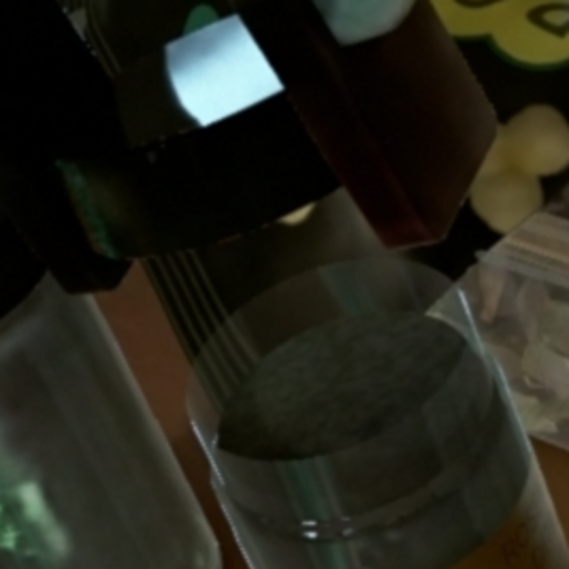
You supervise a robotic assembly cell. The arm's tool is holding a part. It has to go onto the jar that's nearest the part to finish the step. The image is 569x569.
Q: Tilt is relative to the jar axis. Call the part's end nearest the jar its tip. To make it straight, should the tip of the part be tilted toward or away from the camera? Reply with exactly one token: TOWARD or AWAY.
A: AWAY
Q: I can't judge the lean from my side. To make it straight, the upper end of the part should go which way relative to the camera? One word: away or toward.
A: toward
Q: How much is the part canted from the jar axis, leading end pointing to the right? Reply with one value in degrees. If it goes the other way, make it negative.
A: +1
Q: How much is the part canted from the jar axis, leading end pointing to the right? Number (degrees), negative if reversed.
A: +1
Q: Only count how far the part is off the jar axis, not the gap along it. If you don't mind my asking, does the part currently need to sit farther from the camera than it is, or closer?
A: farther
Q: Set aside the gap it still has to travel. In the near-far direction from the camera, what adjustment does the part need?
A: Move it farther from the camera.
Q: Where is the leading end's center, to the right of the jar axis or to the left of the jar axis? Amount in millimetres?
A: Right, 1.4 mm
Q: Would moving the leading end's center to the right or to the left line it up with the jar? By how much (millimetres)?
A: Left, 1.4 mm
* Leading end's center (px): [257, 166]
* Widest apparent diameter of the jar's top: 275 px
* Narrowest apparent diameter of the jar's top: 170 px
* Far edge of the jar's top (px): [313, 326]
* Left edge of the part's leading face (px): [87, 241]
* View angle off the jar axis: 52°
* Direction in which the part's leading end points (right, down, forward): [0.37, 0.82, 0.43]
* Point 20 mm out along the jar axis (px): [296, 287]
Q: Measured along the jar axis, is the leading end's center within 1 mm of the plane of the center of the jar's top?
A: No
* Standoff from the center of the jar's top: 40.8 mm
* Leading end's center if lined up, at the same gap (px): [240, 157]
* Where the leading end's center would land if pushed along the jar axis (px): [361, 412]
